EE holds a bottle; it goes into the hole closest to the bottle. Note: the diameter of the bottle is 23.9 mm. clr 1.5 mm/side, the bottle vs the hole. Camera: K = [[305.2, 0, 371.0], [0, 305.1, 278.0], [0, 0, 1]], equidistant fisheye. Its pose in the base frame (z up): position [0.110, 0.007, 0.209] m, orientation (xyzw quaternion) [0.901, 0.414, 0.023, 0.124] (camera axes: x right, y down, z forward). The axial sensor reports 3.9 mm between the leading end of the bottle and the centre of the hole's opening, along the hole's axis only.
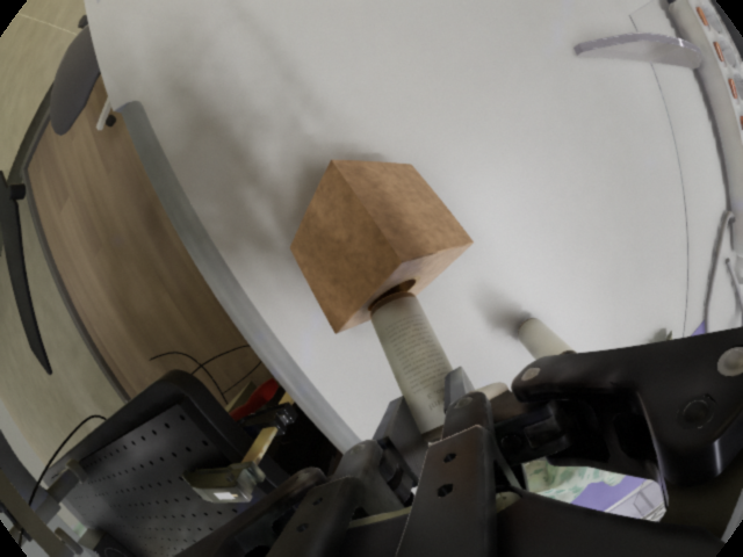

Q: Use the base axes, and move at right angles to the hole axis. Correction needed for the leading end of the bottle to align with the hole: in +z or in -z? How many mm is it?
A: Hard to tell from this view: somewhere between 6.0 mm -z and 4.0 mm +z. I'd look again from closer, or from another side.
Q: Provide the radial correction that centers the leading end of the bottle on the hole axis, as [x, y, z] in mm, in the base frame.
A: [0.7, 2.2, -1.1]
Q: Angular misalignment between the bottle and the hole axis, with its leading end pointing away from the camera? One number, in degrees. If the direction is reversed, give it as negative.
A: +14
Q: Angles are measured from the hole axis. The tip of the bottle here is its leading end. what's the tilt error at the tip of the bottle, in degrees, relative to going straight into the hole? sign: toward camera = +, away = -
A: -14°
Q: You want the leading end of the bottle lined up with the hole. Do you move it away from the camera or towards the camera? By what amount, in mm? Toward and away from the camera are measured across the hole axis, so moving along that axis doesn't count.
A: Hard to tell from this view: somewhere between 6.0 mm towards and 5.0 mm away. A closer look or another angle would help.
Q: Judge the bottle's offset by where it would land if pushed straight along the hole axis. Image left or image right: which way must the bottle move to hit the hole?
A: Image right
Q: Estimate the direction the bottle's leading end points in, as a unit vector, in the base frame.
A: [-0.74, 0.12, -0.67]
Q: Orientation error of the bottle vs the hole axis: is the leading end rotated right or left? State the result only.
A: right
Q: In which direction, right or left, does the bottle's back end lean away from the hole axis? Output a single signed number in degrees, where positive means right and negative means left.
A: -6
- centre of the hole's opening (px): x=392, y=295
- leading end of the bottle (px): x=392, y=304
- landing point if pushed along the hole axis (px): x=387, y=297
